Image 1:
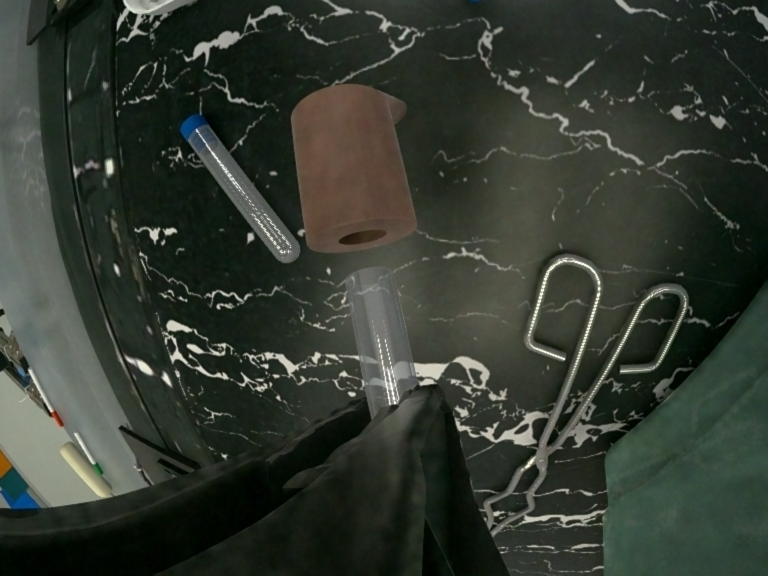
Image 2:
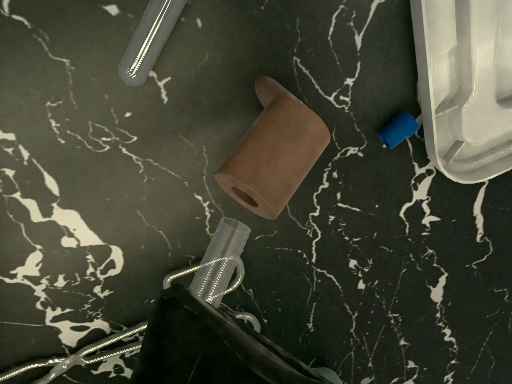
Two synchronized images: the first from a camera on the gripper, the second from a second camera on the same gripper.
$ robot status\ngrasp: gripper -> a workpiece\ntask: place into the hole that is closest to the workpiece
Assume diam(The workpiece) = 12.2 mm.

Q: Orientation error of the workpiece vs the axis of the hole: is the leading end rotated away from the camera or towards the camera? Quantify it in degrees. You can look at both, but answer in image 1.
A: Away, 14 degrees
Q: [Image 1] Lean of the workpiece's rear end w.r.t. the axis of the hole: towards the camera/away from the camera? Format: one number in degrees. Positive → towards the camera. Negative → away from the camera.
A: 14
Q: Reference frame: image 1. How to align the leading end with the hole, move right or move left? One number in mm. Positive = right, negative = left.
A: 0.2
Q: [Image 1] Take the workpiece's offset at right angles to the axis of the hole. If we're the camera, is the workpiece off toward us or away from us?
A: toward us
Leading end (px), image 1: (369, 277)
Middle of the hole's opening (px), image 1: (362, 237)
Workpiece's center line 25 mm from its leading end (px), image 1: (389, 377)
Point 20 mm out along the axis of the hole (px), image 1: (376, 311)
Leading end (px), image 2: (235, 225)
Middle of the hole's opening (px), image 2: (244, 197)
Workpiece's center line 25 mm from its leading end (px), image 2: (208, 287)
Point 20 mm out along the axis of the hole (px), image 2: (214, 238)
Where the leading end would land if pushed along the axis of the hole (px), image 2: (253, 201)
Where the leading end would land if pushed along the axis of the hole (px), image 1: (361, 233)
